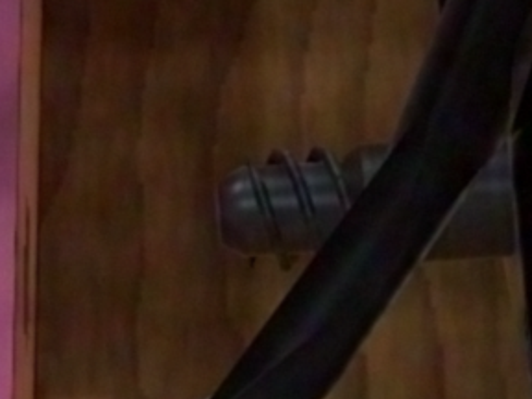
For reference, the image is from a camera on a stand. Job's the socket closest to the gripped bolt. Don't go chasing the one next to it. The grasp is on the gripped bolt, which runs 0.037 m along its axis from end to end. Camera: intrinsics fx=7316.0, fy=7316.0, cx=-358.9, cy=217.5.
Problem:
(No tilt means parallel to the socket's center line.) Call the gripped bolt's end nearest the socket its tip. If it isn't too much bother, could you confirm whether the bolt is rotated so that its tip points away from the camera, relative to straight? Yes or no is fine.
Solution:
No
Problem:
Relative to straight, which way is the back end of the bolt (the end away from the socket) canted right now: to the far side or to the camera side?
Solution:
Far side
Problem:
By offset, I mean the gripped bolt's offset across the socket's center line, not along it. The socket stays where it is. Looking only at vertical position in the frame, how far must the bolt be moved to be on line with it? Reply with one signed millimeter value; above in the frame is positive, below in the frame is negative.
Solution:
-5 mm
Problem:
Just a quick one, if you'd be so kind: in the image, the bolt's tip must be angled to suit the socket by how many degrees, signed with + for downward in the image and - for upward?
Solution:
-3.9°
